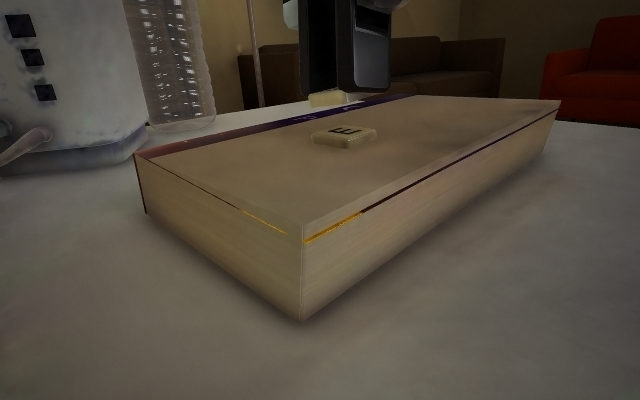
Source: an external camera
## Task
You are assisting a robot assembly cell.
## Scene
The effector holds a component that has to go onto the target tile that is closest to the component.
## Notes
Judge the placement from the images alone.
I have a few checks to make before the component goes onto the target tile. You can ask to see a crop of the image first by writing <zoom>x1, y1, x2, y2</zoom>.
<zoom>270, 30, 410, 170</zoom>
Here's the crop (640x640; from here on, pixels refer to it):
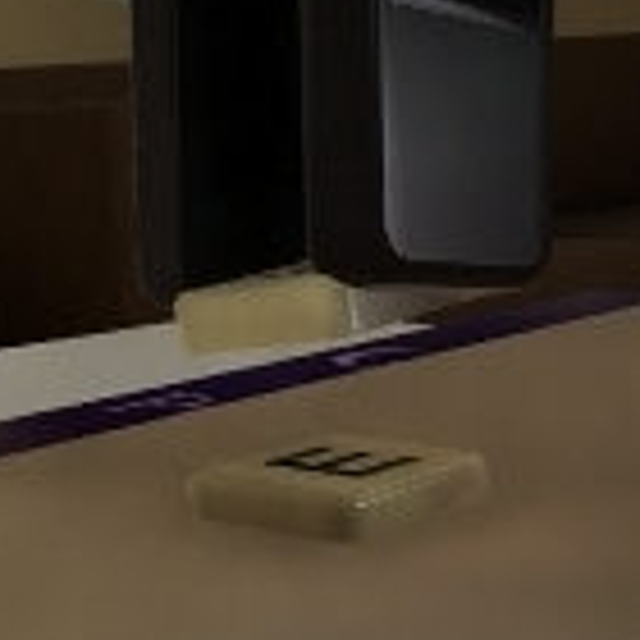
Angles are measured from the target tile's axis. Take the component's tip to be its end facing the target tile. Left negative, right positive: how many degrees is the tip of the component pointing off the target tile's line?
8.2°
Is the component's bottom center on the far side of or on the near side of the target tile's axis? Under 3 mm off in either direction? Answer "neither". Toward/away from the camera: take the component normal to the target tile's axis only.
neither
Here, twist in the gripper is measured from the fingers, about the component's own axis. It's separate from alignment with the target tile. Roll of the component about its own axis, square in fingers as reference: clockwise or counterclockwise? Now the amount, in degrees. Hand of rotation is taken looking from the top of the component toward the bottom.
counterclockwise, 2.8°
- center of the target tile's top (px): (336,461)
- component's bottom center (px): (334,325)
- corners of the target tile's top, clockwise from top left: (178,471), (328,431), (495,452), (345,498)
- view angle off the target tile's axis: 77.8°
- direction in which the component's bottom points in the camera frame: [0.20, 0.92, 0.33]
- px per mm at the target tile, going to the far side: 2.5
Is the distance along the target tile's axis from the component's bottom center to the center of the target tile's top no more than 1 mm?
no
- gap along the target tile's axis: 11.4 mm
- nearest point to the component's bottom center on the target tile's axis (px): (331,326)
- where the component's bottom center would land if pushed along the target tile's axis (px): (338,460)
